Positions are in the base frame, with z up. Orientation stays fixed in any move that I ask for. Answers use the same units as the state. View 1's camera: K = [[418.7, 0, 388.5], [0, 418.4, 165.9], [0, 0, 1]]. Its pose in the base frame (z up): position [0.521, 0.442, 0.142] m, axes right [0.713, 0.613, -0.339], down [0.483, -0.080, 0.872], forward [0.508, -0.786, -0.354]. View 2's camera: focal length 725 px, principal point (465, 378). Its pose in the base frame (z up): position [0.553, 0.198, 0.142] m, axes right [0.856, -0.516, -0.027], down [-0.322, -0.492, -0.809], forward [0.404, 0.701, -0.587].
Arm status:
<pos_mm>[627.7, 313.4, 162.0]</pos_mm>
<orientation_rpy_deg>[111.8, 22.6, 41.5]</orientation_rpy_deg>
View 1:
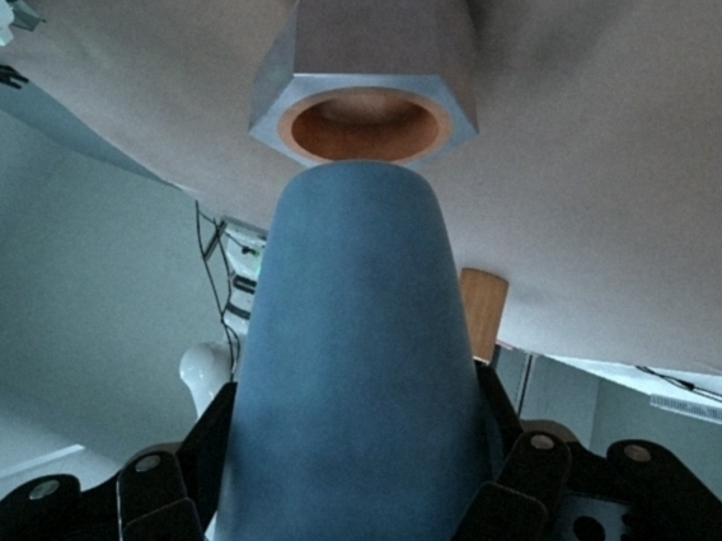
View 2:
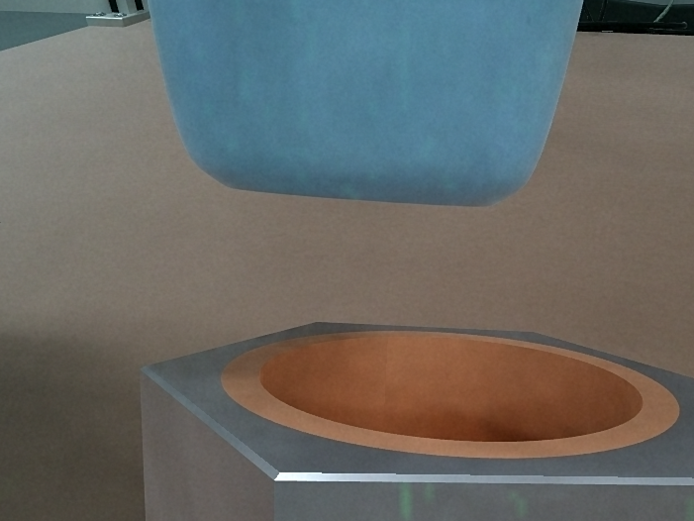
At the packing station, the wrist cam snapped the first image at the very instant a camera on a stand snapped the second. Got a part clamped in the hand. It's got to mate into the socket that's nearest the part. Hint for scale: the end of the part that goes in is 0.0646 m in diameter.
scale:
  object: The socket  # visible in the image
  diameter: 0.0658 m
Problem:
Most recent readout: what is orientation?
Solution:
[111.8, 22.6, 41.5]
